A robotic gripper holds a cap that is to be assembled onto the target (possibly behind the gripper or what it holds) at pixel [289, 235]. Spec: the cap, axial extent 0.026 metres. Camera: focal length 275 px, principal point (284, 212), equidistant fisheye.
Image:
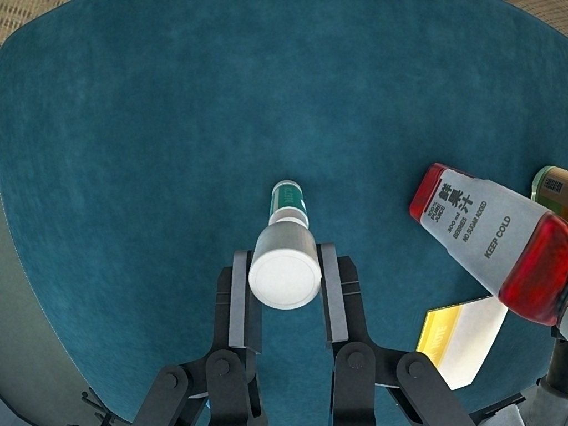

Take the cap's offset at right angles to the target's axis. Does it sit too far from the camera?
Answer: No.
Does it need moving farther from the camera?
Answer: Yes.
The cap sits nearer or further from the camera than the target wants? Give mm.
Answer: Nearer, 10.7 mm.
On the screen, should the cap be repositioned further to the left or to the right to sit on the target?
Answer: It should be repositioned further to the right.
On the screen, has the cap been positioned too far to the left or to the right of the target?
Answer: It has been positioned too far to the left.
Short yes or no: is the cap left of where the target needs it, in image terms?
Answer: Yes
